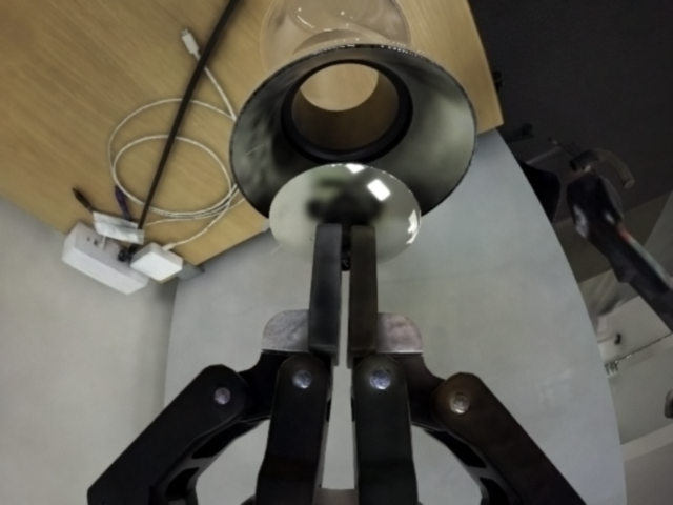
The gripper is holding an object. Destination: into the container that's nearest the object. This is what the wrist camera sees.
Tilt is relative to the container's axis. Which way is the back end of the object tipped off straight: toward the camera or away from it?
The back end is tipped toward the camera.
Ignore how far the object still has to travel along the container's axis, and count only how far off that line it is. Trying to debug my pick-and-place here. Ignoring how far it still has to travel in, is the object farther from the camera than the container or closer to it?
Farther
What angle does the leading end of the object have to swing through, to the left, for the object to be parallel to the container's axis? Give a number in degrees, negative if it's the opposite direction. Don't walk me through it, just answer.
5
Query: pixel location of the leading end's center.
[344, 211]
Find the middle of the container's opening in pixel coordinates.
[359, 163]
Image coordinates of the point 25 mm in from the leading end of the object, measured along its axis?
[344, 269]
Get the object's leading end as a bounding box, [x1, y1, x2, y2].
[282, 159, 407, 251]
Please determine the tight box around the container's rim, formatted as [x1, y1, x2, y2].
[236, 49, 474, 234]
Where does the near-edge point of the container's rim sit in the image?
[343, 50]
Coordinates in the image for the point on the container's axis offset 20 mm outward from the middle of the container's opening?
[368, 210]
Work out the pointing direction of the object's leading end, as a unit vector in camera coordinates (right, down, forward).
[0.02, -0.78, 0.63]
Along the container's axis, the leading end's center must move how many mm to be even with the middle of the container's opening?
5.8 mm
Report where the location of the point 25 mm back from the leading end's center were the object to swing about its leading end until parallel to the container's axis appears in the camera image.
[352, 274]
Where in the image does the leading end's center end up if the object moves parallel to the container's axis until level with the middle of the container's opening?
[343, 199]
